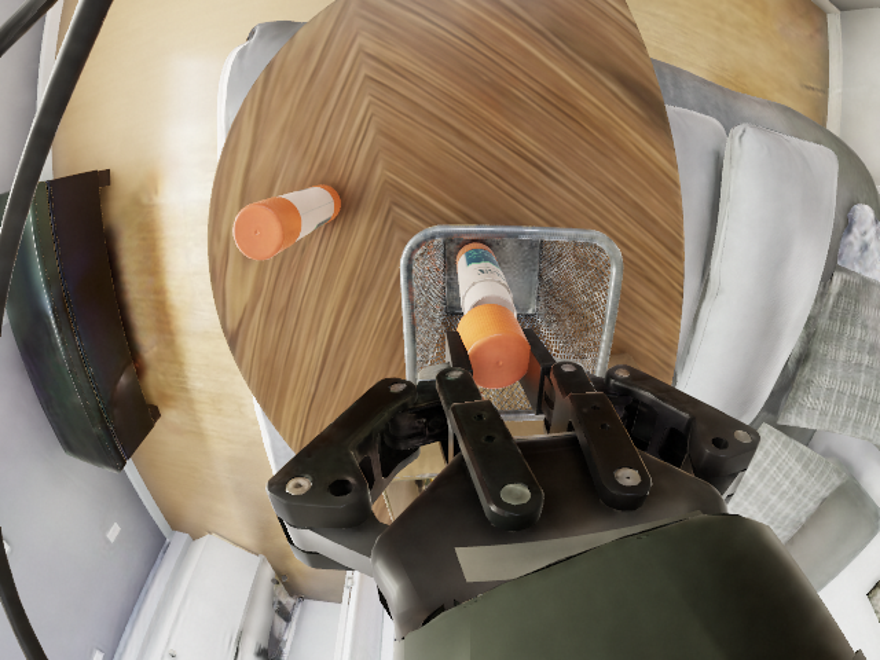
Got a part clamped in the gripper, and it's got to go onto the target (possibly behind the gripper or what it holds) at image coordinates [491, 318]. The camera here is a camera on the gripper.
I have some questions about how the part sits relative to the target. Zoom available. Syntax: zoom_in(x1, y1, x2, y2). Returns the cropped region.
zoom_in(420, 270, 560, 410)
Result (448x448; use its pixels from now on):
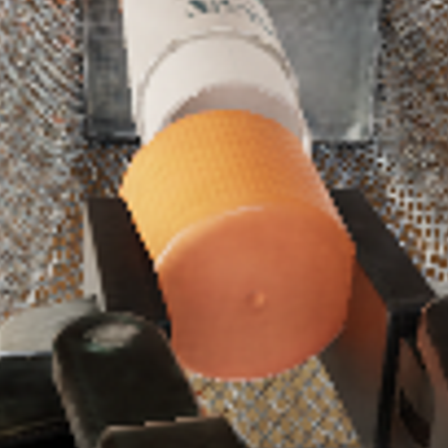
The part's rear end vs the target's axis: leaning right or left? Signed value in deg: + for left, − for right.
-3
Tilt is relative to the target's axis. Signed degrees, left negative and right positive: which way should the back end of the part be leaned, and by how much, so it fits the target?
-3°
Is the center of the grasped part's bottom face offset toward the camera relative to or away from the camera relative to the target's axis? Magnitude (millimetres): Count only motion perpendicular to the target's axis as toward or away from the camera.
0.6 mm away
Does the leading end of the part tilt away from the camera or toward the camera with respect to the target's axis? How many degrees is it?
6° toward
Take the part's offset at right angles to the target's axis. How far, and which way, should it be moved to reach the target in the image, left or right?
3.3 mm right
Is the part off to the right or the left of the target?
It's off to the left.
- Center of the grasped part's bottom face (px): [218, 198]
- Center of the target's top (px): [231, 157]
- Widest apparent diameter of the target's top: 163 px
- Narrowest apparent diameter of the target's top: 148 px
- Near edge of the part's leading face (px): [195, 113]
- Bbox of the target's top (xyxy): [150, 80, 312, 229]
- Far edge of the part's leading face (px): [238, 277]
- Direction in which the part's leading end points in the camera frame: [-0.08, -0.50, 0.86]
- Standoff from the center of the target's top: 10.6 mm
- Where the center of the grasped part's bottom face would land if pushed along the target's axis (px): [210, 167]
